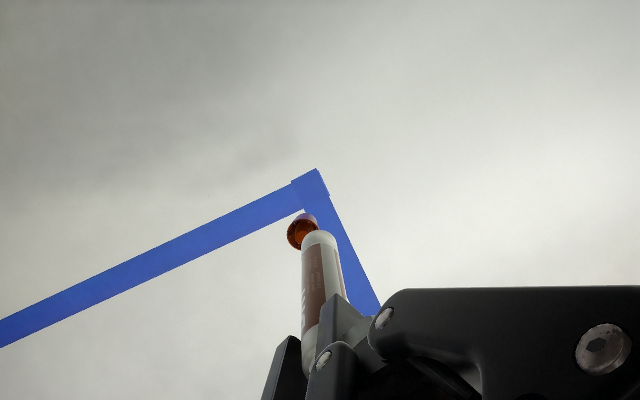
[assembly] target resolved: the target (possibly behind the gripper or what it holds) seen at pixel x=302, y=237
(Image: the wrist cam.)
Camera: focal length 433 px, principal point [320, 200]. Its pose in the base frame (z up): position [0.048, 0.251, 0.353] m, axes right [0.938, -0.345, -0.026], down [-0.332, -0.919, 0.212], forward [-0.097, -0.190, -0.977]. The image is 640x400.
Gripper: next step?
Tilt the gripped marker's rear end 4 degrees left and 4 degrees closer to the camera, pivoting on its leading end. Shift the gripped marker 9 mm left and 5 mm farther from the camera. Then slide it straight on.
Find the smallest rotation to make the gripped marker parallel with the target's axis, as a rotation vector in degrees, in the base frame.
[-6, -2, 0]
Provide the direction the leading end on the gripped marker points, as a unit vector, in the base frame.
[-0.03, 0.10, -0.99]
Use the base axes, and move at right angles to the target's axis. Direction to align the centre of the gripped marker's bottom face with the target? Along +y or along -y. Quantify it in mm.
0 mm
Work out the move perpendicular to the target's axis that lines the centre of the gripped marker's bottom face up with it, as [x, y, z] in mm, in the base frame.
[-10.5, 0.2, 0.0]
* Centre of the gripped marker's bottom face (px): [319, 246]
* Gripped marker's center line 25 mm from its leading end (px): [321, 268]
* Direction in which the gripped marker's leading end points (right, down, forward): [-0.04, -0.29, 0.96]
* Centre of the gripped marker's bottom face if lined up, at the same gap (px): [299, 252]
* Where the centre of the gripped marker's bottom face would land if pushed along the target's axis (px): [320, 231]
